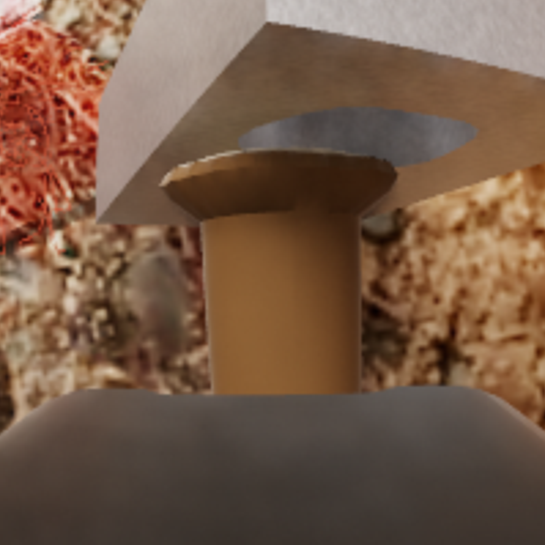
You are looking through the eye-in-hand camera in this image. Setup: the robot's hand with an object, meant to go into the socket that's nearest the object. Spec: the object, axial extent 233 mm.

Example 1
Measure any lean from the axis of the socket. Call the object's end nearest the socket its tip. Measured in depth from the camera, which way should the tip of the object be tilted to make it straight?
Away from the camera

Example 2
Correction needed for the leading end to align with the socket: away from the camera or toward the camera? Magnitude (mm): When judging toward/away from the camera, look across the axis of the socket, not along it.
Can't tell exactly from this view: probably between 7.0 mm toward and 3.0 mm away. A closer look or another angle would help.

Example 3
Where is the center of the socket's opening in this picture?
(358, 144)

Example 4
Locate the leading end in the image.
(278, 157)

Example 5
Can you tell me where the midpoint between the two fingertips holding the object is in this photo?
(280, 461)

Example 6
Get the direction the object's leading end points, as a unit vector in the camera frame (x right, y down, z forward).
[-0.04, -1.00, 0.04]

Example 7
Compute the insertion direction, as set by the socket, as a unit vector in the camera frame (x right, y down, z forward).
[-0.03, -0.99, 0.10]

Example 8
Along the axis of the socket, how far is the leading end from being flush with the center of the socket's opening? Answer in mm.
2.7 mm

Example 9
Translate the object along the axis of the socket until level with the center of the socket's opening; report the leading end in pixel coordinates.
(278, 146)
